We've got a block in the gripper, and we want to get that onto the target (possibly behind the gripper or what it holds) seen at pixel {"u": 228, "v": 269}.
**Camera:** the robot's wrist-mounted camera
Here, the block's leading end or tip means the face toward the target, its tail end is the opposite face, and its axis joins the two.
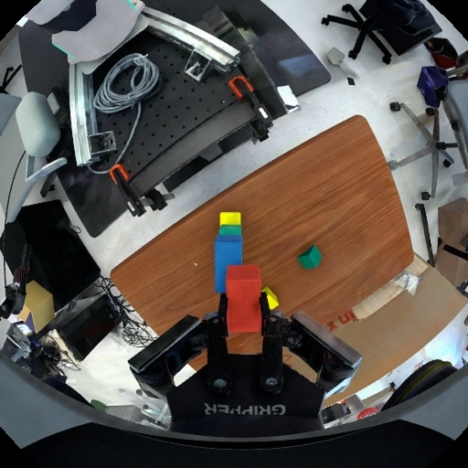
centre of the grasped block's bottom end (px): (243, 290)
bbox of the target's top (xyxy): [214, 241, 242, 293]
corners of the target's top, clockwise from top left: (214, 241), (242, 241), (240, 293), (214, 293)
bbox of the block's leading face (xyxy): [227, 264, 258, 313]
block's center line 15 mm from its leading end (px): (243, 299)
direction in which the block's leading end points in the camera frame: [0.03, -0.32, 0.95]
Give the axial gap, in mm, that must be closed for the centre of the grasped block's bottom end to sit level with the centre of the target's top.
Hard to tell from this far: probably 0 to 23 mm. A closer look would help.
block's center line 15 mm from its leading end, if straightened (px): (243, 298)
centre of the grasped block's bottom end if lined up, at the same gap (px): (227, 276)
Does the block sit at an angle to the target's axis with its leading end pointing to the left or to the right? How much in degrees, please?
0 deg
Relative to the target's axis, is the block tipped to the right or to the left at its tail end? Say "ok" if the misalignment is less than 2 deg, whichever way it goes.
ok
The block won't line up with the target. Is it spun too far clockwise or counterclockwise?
It's spun 3° too far counterclockwise.
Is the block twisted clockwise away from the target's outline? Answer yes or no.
No
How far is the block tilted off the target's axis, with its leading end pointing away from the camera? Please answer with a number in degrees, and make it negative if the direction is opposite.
-3
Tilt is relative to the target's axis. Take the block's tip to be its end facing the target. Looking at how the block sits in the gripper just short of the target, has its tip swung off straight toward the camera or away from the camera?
Its tip has swung 3° toward the camera.
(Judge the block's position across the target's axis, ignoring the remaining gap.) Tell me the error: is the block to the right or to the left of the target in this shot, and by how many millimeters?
To the right, 16.6 millimeters
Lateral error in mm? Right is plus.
16.6 mm
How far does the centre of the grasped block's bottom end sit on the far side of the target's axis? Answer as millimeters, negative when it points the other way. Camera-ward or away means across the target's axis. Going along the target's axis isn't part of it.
15.5
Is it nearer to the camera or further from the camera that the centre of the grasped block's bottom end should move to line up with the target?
nearer
